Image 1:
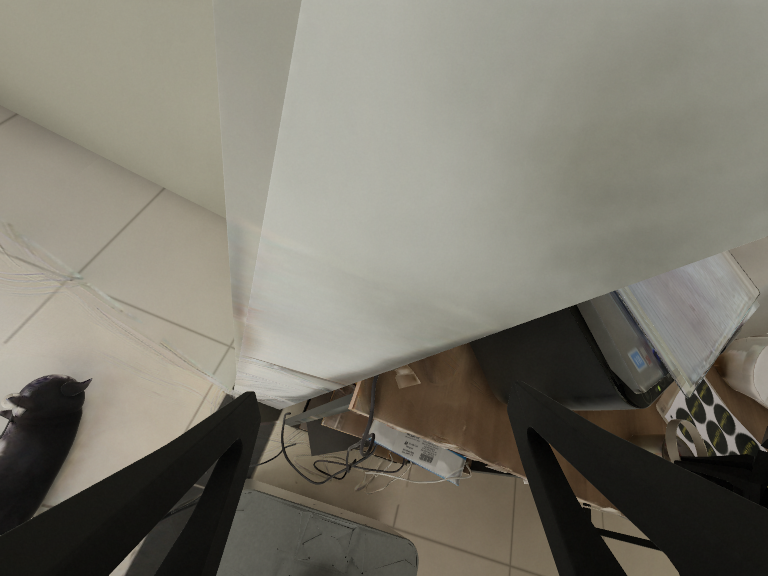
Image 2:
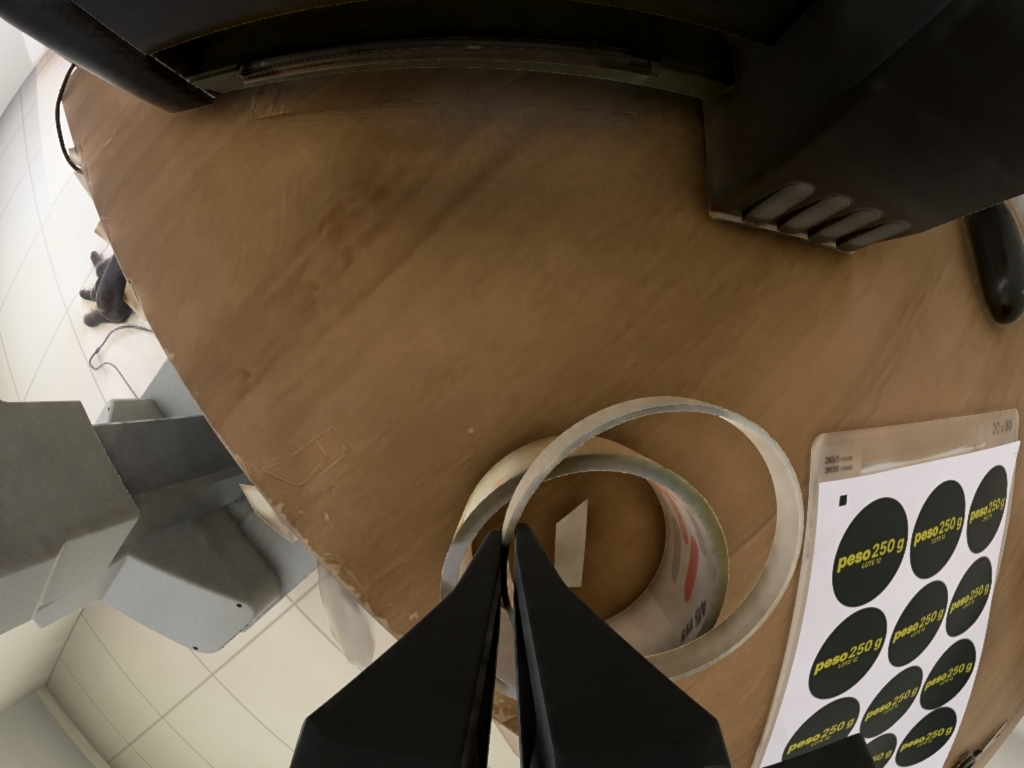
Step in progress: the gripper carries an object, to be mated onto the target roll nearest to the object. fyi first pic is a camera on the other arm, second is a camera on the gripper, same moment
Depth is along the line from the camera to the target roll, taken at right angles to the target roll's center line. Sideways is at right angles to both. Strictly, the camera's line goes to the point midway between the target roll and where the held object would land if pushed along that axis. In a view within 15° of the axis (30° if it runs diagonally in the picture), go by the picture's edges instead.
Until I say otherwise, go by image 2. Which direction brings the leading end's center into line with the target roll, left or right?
Left

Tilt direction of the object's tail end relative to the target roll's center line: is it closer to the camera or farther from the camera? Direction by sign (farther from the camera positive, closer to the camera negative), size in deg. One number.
5

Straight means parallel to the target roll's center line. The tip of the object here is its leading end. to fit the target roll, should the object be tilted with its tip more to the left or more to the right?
left

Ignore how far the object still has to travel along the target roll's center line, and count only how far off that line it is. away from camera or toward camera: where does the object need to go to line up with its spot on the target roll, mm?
away from camera, 7.7 mm

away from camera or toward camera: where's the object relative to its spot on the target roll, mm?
toward camera, 7.7 mm
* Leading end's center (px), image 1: (682, 449)
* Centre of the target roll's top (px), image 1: (682, 466)
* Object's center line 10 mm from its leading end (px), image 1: (690, 450)
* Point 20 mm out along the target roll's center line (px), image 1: (699, 468)
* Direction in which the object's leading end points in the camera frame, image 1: [-0.43, 0.30, 0.85]
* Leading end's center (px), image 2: (653, 547)
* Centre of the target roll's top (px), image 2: (591, 600)
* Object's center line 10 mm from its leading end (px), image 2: (663, 563)
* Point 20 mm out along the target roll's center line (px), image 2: (604, 634)
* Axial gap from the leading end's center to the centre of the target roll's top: 5.0 mm
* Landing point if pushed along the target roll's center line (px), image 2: (648, 541)
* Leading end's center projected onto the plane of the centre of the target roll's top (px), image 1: (678, 449)

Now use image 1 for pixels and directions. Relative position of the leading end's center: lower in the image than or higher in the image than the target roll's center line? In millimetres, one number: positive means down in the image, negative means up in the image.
-23.8

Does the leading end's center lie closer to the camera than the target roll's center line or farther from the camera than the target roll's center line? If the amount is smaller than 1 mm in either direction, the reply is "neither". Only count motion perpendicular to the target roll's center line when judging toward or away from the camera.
Farther

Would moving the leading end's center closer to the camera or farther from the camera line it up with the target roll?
Closer
